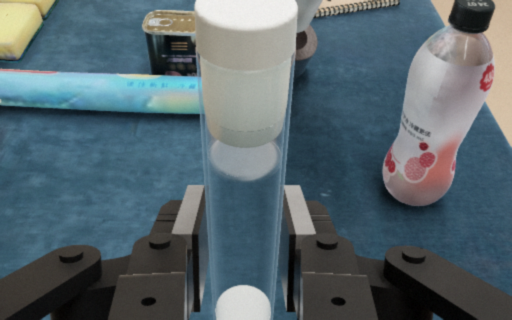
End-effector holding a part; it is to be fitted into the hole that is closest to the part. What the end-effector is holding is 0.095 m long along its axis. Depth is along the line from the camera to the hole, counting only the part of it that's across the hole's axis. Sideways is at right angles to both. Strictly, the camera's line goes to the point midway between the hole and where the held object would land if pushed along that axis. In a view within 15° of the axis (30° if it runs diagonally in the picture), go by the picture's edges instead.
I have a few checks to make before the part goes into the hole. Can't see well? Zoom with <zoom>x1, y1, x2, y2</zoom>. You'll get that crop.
<zoom>230, 0, 330, 100</zoom>
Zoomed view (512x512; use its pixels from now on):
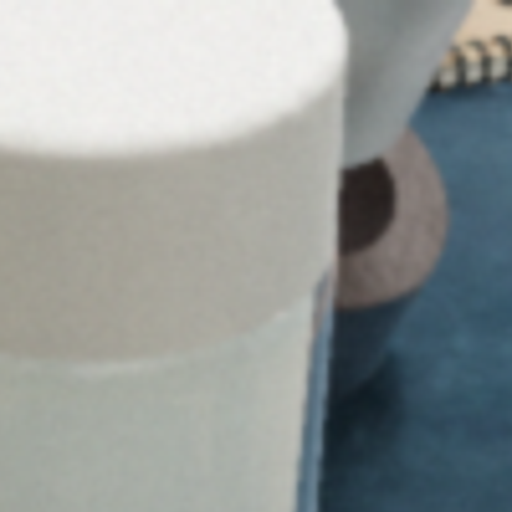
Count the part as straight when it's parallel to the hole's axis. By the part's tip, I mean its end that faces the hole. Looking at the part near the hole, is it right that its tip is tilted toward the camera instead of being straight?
No
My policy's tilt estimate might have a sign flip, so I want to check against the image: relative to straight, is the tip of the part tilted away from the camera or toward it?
The tip is tilted away from the camera.
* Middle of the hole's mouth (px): [302, 180]
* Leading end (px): [316, 88]
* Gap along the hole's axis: 29.7 mm
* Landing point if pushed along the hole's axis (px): [276, 168]
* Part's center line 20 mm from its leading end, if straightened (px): [344, 30]
